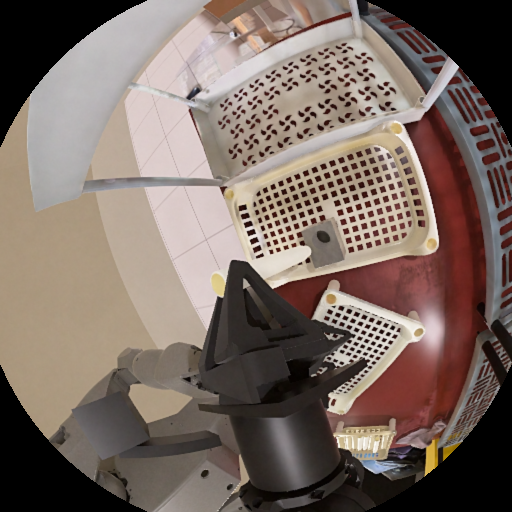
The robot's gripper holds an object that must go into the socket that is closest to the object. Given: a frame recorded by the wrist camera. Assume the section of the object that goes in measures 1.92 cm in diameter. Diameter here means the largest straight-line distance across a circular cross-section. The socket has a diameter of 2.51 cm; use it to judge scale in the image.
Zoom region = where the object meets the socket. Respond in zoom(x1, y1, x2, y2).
zoom(240, 190, 340, 290)
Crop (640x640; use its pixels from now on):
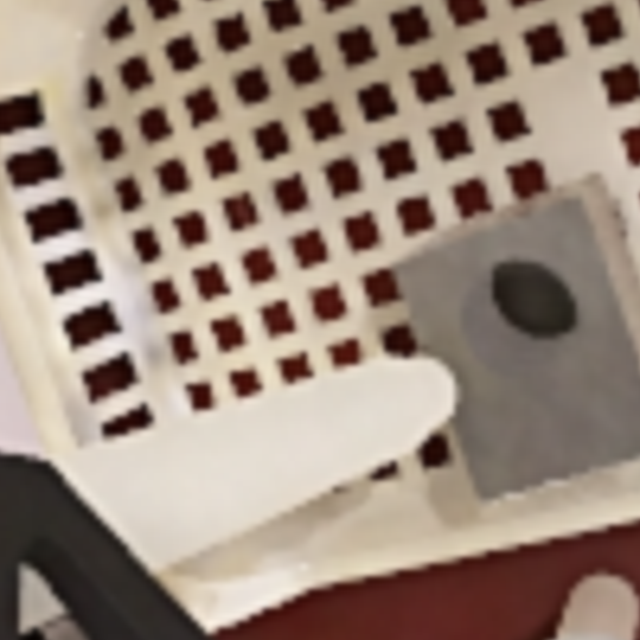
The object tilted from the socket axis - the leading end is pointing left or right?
Right
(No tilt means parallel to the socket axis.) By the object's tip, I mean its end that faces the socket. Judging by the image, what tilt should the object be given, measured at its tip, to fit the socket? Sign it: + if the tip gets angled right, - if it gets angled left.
-13°
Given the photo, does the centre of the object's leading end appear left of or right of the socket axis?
Left
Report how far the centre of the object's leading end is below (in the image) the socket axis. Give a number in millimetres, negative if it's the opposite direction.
14
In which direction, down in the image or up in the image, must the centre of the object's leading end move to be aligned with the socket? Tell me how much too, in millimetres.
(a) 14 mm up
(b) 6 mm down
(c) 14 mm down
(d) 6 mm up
a
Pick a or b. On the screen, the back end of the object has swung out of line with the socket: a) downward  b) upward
b
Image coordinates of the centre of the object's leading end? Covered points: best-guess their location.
[423, 392]
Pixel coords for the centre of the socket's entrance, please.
[518, 320]
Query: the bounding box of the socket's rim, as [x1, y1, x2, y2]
[460, 259, 578, 379]
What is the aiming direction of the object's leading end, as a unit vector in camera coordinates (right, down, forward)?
[0.64, -0.19, 0.74]
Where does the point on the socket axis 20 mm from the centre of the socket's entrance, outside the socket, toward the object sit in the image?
[503, 340]
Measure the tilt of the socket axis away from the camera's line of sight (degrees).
15
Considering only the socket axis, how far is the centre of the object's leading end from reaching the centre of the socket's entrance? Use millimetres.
Unclear from nearly end-on: roughly 0 to 21 mm. A side view would settle it.
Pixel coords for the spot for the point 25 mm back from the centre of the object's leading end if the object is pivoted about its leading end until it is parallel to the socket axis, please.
[392, 427]
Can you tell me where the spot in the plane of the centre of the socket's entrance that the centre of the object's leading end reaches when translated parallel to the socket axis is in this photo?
[440, 372]
